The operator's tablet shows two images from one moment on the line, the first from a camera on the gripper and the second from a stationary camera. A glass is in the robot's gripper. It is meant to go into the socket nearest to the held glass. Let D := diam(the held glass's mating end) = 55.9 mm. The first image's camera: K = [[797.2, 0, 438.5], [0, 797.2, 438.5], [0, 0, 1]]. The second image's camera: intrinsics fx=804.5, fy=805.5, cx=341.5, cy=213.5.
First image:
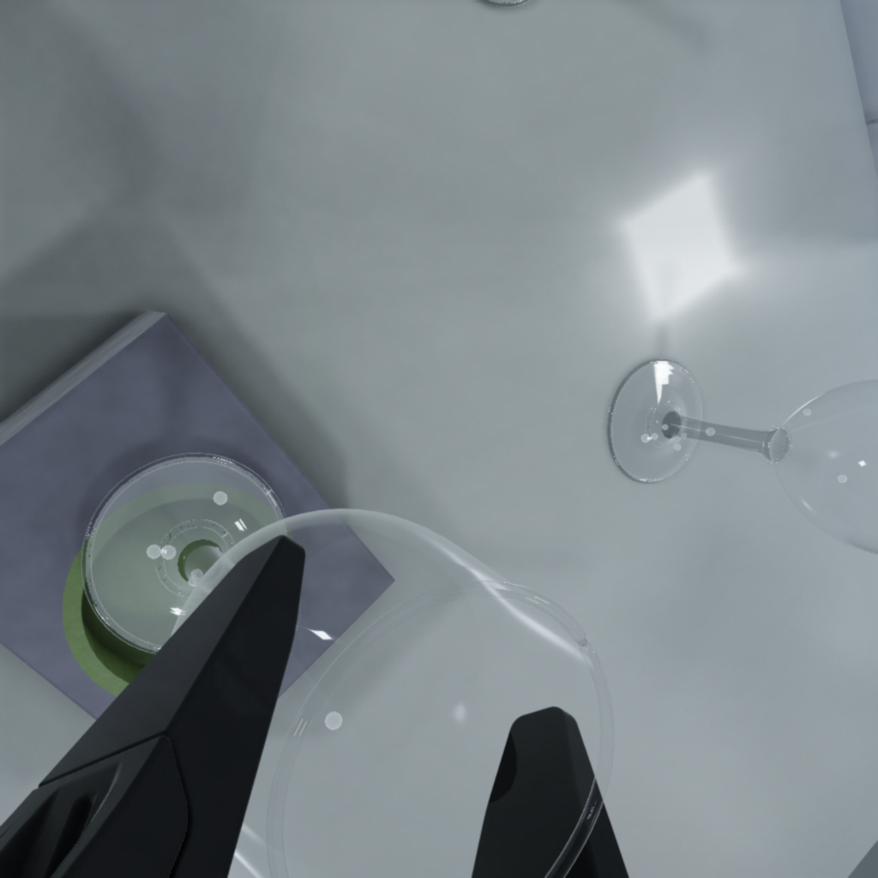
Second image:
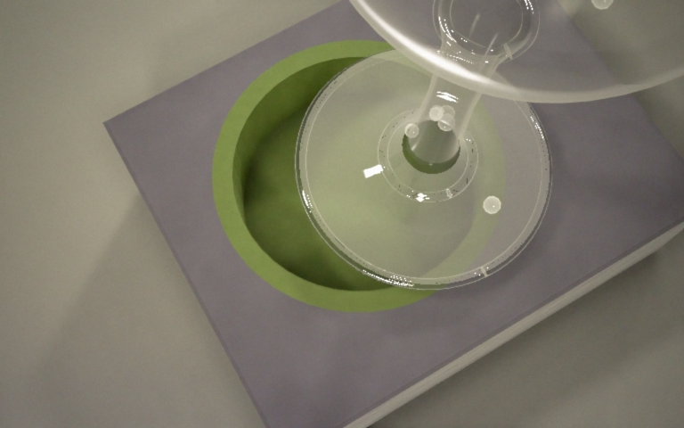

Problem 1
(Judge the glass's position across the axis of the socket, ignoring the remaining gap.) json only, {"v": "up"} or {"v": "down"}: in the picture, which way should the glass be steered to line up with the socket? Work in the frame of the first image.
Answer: {"v": "down"}
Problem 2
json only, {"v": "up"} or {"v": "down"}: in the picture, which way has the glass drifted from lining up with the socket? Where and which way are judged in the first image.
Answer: {"v": "up"}
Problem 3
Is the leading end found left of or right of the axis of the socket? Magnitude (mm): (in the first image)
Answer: Left, 0.5 mm
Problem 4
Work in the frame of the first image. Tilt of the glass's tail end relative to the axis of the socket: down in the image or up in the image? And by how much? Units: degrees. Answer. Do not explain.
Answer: Up, 4 deg
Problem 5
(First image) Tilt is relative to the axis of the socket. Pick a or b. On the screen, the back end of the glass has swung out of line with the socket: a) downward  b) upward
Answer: b
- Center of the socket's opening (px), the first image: [190, 596]
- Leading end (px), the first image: [189, 552]
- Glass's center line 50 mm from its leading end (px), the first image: [248, 601]
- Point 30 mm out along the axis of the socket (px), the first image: [216, 635]
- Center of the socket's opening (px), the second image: [358, 167]
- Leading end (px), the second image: [424, 164]
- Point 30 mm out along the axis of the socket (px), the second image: [358, 107]
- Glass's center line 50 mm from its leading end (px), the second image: [466, 58]
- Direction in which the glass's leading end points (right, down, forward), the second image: [-0.04, 0.28, 0.96]
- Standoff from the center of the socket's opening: 4.7 mm
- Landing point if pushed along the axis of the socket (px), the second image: [422, 172]
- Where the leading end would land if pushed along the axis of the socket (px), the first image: [185, 547]
